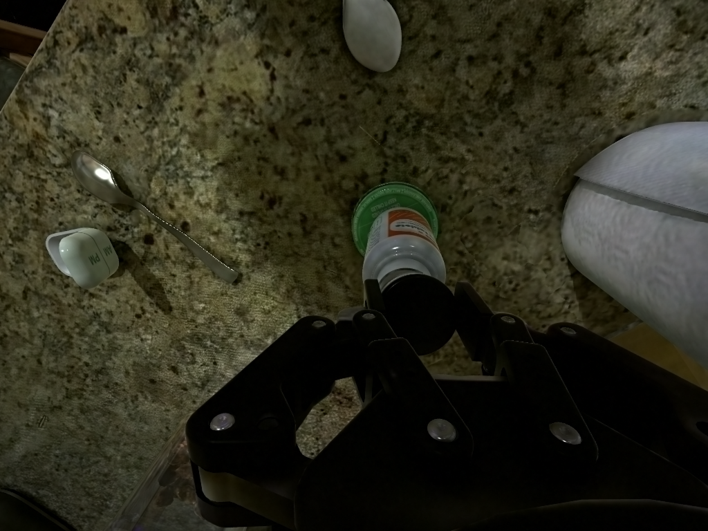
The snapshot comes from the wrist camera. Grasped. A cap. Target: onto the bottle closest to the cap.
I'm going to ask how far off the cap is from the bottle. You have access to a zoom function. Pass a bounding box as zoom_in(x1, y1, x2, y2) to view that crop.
zoom_in(340, 230, 460, 350)
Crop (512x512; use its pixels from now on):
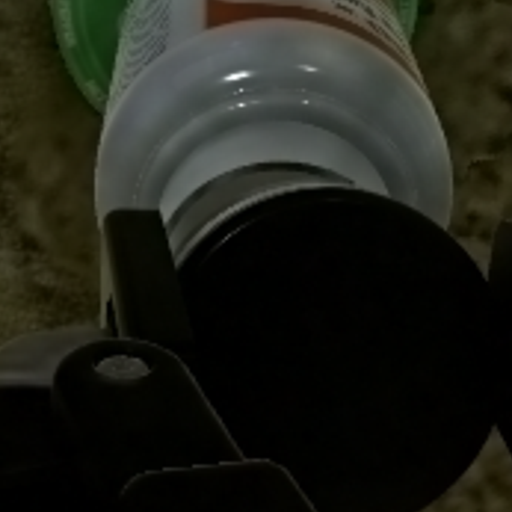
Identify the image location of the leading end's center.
[308, 341]
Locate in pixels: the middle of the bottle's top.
[278, 276]
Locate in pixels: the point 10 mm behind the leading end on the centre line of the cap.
[323, 359]
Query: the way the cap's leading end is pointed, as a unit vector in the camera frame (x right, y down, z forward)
[0.00, -0.06, 1.00]
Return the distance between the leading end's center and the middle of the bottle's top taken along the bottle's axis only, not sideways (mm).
8.3
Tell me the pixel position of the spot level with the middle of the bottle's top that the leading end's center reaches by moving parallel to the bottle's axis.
[304, 308]
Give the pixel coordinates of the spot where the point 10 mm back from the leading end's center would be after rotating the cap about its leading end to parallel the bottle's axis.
[314, 385]
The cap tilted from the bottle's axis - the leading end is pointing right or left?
left
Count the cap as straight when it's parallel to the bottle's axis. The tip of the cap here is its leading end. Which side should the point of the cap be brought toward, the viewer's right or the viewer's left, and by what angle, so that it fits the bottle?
The viewer's right, 8°
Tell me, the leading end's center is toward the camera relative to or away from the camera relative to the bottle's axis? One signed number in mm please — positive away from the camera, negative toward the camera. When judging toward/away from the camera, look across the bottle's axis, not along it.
4.9
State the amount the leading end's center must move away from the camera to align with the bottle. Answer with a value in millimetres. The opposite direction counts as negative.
-4.9
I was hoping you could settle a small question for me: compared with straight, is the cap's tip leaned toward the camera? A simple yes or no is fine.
No
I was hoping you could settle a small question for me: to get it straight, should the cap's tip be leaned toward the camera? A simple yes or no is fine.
Yes
